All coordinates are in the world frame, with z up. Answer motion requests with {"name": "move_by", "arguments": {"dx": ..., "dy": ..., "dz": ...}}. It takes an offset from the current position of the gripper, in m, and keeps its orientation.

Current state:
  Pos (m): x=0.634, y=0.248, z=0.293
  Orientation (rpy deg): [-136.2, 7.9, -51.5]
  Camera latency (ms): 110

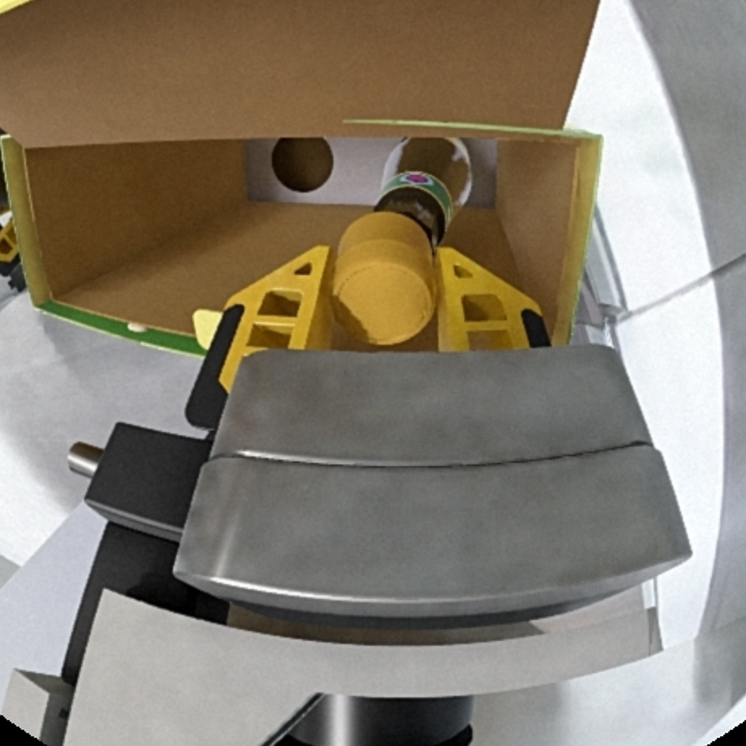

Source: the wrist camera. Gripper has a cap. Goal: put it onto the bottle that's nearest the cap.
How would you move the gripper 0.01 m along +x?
{"name": "move_by", "arguments": {"dx": 0.010, "dy": 0.000, "dz": 0.000}}
